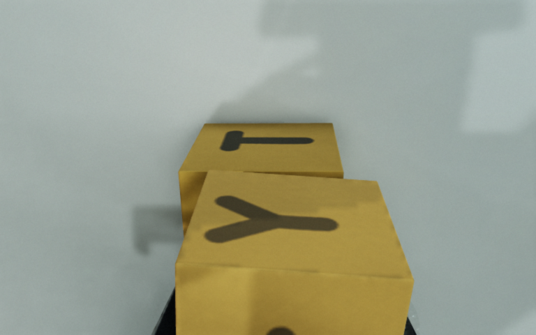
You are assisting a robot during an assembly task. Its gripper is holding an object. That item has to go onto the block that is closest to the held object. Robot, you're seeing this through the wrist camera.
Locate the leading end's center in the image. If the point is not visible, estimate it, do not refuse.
(286, 247)
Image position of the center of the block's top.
(262, 244)
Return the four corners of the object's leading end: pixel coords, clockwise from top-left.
(208, 169), (377, 180), (356, 317), (206, 307)
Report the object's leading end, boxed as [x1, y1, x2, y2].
[206, 169, 377, 317]
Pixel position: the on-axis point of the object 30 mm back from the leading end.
(286, 309)
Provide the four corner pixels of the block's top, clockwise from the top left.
(177, 170), (344, 170), (339, 311), (189, 308)
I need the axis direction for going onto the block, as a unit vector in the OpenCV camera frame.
[0.05, -0.37, 0.93]
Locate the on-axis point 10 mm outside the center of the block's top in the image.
(259, 261)
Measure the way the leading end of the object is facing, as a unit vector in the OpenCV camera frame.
[0.04, -0.39, 0.92]
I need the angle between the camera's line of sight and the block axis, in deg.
30 degrees
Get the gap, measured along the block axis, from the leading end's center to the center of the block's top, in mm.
2.0 mm
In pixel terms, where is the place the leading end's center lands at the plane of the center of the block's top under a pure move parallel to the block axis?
(286, 244)
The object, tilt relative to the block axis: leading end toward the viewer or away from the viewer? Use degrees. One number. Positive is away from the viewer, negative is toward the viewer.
-1
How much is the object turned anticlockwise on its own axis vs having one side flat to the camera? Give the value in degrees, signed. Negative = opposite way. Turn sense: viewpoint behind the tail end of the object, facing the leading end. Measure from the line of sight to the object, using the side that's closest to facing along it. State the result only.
-4
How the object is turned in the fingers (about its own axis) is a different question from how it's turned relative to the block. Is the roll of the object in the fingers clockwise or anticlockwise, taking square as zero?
clockwise
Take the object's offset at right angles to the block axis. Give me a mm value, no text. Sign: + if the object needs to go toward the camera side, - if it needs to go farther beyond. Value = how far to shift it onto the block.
-0.7
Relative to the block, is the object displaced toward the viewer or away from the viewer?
Toward the viewer
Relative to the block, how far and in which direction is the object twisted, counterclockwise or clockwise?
It's twisted 4° clockwise.
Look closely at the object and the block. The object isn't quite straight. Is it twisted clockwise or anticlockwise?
clockwise
